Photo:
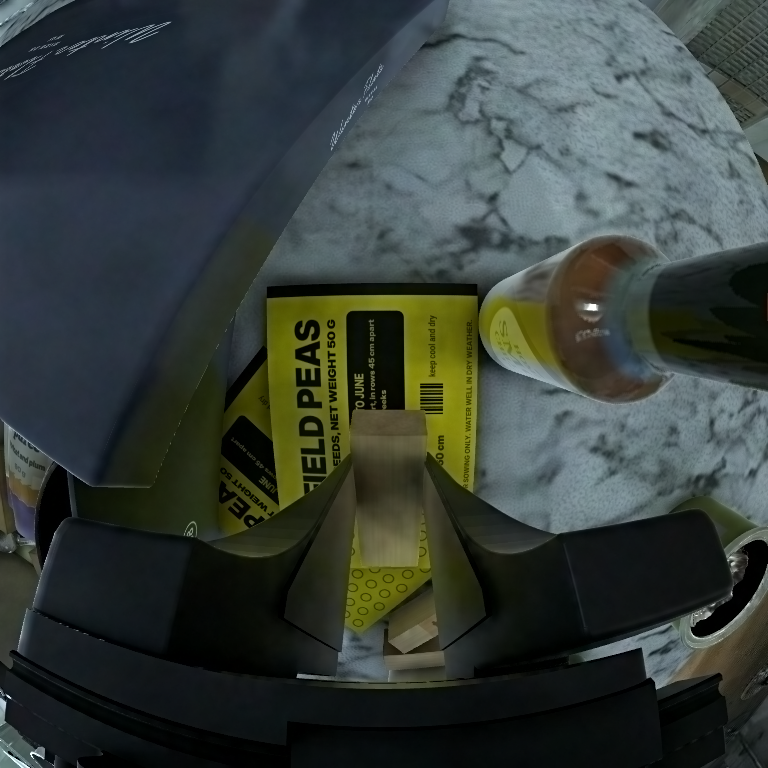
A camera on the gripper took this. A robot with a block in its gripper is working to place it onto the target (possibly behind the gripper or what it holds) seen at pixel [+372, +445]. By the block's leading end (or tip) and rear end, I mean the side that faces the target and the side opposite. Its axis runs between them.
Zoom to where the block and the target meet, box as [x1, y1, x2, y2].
[150, 150, 600, 600]
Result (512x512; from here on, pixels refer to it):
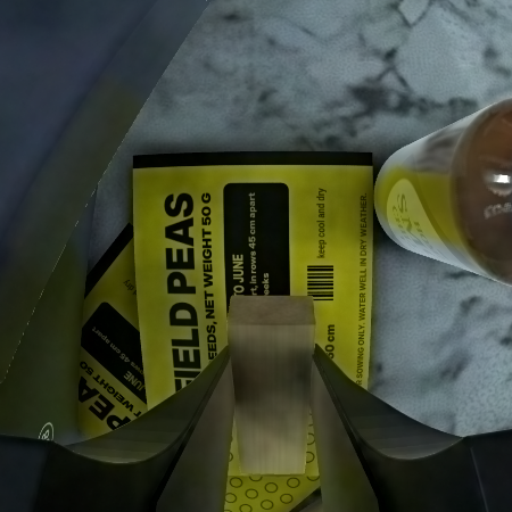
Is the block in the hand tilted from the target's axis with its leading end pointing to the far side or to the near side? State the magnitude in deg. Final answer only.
22 deg to the near side
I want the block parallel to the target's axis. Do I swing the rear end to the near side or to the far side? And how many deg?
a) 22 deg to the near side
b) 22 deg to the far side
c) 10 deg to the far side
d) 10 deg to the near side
a
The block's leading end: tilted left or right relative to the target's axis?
left
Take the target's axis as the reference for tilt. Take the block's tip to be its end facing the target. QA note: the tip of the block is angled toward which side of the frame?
Left
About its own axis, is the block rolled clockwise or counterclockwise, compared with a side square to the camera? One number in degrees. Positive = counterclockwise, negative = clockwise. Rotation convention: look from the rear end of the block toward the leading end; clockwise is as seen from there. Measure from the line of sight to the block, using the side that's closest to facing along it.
1
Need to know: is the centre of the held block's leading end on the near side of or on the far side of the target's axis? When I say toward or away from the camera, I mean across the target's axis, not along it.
far side
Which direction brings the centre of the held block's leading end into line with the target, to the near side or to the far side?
near side
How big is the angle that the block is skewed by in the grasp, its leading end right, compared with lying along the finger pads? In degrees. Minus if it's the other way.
1
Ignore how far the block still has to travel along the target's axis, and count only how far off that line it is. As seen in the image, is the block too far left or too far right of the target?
Too far right
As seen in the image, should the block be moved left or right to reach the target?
Left
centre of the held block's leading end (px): (272, 382)
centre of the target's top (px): (253, 335)
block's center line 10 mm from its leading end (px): (272, 402)
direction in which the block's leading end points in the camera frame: [0.02, -0.50, 0.87]
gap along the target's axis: 39 mm
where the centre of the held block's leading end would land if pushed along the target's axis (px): (274, 348)
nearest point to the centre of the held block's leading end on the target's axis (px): (246, 366)
